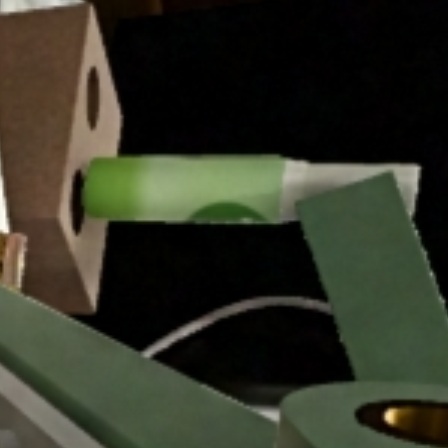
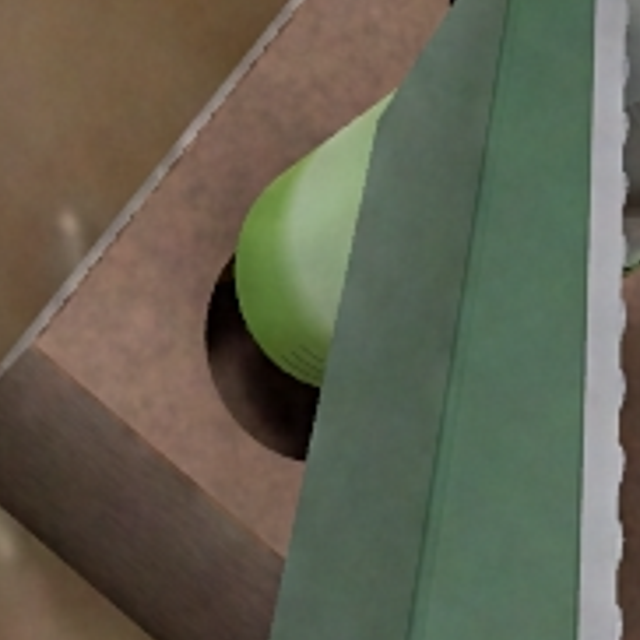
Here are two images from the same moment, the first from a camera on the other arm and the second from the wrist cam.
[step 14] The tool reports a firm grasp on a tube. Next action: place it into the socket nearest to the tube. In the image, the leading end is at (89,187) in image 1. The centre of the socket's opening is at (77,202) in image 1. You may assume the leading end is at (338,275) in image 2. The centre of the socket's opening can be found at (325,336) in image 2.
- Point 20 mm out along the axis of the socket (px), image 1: (147,199)
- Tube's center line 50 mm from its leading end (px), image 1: (273,191)
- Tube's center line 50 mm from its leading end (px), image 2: (554,145)
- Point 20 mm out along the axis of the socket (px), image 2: (402,280)
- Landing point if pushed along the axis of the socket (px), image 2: (326,284)
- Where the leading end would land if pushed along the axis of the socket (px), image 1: (77,188)
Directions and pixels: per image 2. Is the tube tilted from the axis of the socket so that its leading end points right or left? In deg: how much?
Right, 1°
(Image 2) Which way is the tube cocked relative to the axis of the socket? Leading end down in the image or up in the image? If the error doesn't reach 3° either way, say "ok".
Up
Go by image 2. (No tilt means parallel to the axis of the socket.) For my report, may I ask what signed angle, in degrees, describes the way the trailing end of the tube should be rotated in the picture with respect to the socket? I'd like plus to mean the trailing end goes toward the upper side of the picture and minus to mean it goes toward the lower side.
+4°
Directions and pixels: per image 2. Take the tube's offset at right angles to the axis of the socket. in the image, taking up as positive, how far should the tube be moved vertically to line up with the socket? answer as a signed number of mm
-4 mm
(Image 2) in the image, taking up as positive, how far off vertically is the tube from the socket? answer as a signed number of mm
+4 mm
